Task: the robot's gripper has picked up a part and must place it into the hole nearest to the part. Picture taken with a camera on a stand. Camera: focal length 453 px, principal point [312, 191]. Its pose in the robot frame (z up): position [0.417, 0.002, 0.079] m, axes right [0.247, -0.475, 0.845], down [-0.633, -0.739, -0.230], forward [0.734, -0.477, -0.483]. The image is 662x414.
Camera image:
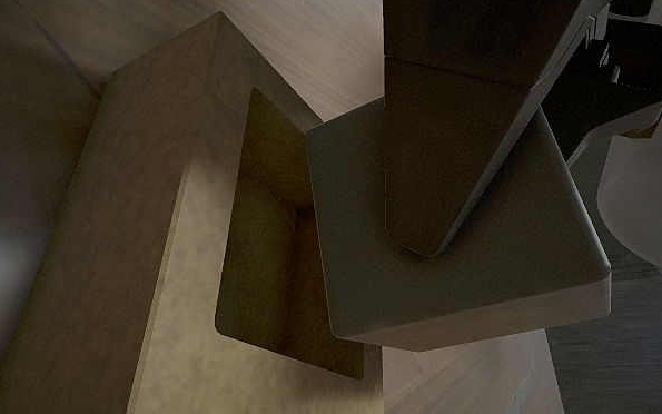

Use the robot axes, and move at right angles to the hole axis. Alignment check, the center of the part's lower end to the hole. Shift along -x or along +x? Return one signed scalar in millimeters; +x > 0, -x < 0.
-12.5

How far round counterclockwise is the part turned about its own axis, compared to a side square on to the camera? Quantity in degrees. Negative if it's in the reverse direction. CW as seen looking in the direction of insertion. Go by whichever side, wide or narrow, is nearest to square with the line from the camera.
-21

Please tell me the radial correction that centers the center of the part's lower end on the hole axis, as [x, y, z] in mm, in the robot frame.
[-12.5, 17.4, 0.0]

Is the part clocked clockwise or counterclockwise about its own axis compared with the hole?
Counterclockwise

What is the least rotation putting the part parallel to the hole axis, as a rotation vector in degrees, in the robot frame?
[2, -7, 0]

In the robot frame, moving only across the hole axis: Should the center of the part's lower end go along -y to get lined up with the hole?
No

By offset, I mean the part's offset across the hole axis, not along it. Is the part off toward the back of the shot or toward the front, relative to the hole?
Toward the back

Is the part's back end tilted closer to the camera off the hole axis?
No

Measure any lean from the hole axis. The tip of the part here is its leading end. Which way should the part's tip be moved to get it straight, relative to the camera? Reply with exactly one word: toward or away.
away

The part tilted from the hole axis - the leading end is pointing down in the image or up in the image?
Down

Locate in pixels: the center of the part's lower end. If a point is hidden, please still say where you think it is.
[362, 249]

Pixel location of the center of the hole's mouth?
[311, 240]

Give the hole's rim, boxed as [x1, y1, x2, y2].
[212, 83, 363, 382]

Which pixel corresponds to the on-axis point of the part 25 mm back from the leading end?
[447, 222]

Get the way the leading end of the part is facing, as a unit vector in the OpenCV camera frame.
[-0.85, 0.33, 0.41]

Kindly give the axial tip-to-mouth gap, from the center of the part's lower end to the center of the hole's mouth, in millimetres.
3.7

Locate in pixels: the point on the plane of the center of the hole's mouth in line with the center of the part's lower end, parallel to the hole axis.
[350, 251]
